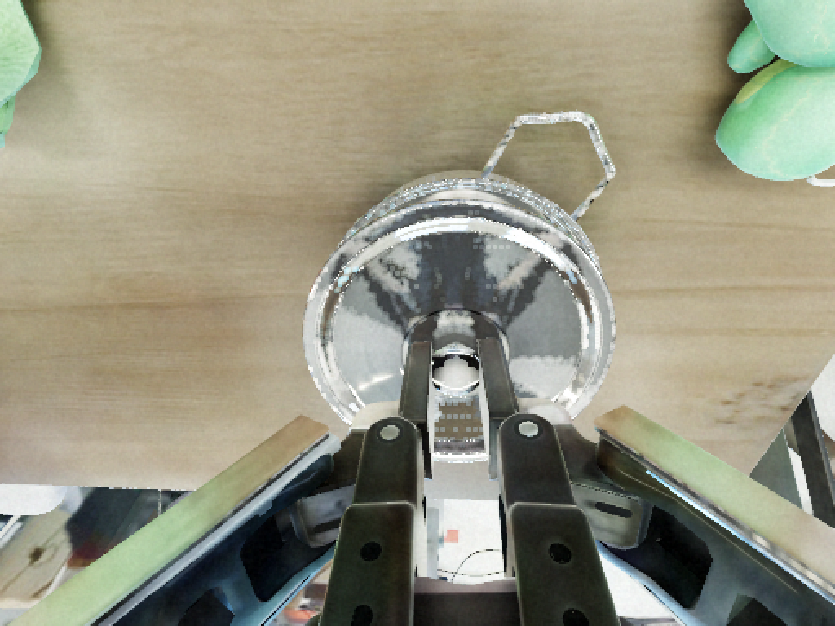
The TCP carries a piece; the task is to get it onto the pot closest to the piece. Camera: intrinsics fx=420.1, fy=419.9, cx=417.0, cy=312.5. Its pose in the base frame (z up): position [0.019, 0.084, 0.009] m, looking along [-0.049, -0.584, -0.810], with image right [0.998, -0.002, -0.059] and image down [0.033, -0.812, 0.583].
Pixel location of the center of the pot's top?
[460, 314]
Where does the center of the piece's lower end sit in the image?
[455, 350]
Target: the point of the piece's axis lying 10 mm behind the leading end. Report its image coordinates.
[455, 368]
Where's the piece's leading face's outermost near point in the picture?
[449, 197]
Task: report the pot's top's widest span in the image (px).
280 px
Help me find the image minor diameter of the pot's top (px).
227 px
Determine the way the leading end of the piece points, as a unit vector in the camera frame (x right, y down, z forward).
[0.06, -0.48, 0.87]
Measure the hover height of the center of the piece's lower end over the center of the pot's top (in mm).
20 mm
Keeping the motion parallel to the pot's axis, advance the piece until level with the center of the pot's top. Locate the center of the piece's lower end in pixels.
[454, 313]
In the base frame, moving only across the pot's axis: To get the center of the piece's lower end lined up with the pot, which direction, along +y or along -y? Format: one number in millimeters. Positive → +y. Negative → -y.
0
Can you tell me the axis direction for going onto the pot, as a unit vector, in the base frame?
[0.00, 0.00, -1.00]
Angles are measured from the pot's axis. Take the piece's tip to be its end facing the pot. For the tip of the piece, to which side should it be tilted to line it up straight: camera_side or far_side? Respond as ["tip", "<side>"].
["tip", "camera_side"]
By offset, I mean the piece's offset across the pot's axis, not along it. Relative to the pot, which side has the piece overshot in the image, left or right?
Left
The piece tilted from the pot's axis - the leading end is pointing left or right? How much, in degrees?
Left, 1°
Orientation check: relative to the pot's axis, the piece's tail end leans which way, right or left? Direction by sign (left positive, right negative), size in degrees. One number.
-1
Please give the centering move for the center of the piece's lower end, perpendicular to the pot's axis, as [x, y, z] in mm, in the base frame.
[2.2, -0.2, 0.0]
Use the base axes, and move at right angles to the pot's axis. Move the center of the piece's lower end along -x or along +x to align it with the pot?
+x
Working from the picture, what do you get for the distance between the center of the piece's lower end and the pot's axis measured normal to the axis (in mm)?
2 mm
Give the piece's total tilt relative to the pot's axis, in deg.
7°
